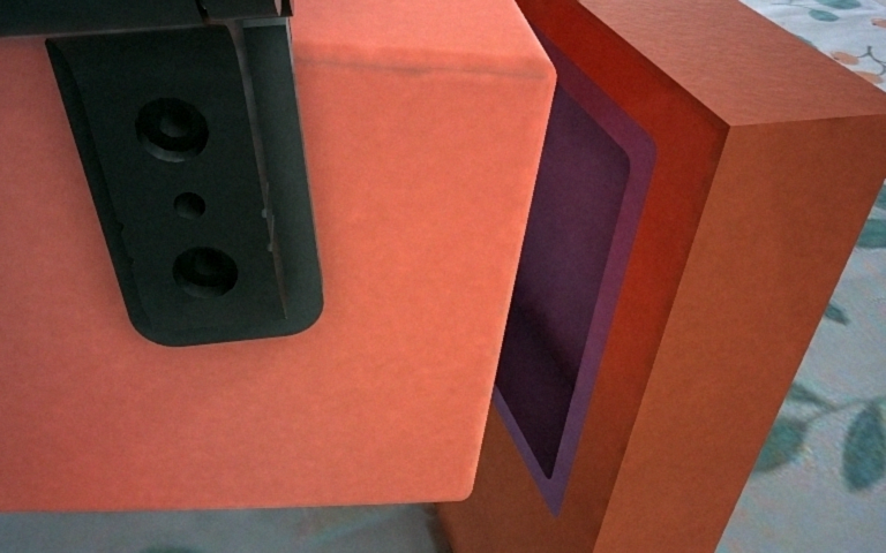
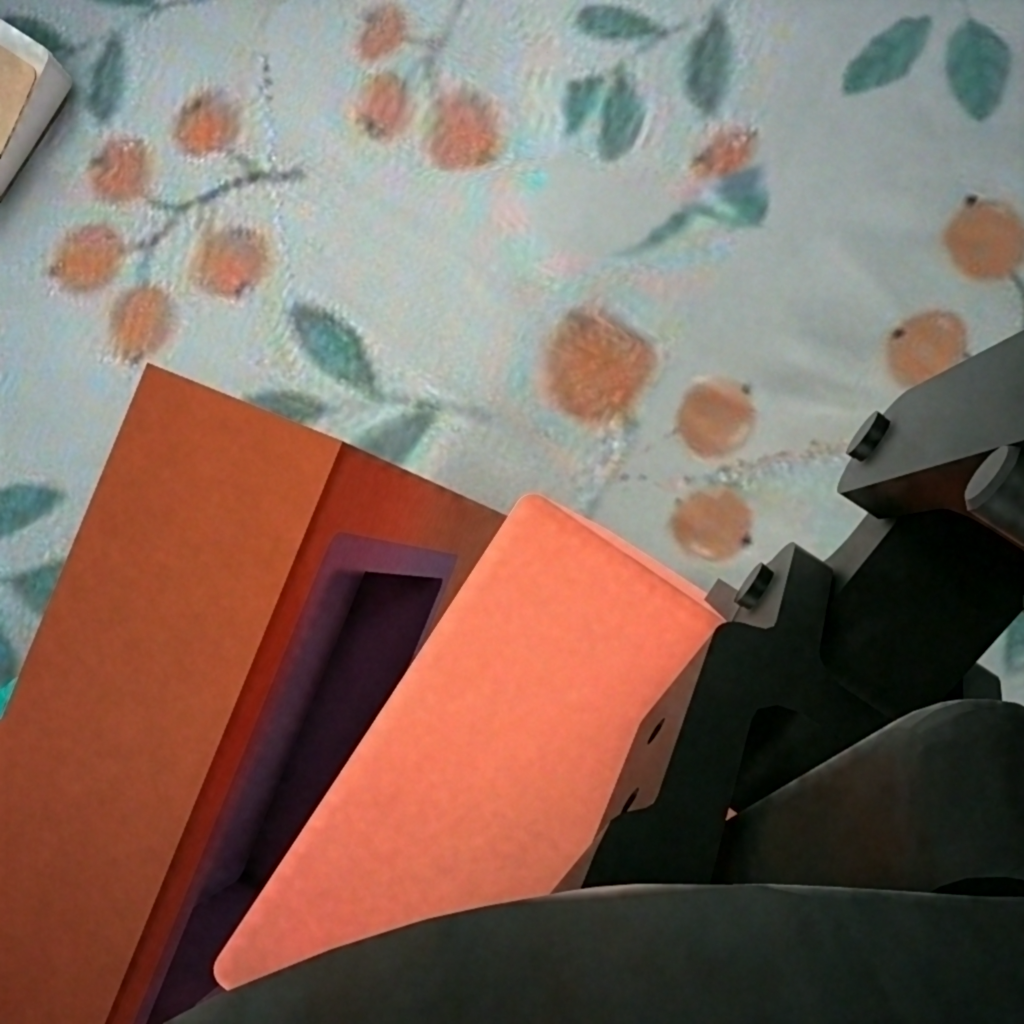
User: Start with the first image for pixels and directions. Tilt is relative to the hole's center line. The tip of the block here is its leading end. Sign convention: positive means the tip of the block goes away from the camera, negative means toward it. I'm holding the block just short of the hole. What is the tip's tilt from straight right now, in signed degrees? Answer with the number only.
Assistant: -9.1
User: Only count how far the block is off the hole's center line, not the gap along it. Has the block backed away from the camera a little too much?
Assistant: No
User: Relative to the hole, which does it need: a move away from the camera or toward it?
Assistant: away
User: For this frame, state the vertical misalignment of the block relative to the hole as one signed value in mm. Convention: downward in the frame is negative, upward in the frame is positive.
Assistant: +7.5 mm
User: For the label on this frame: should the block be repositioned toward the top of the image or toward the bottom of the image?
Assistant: Bottom
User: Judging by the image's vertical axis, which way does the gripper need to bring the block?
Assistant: Down
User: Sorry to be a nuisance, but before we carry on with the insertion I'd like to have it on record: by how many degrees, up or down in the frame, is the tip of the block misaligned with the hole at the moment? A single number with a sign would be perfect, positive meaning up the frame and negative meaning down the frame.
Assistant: -7.8°
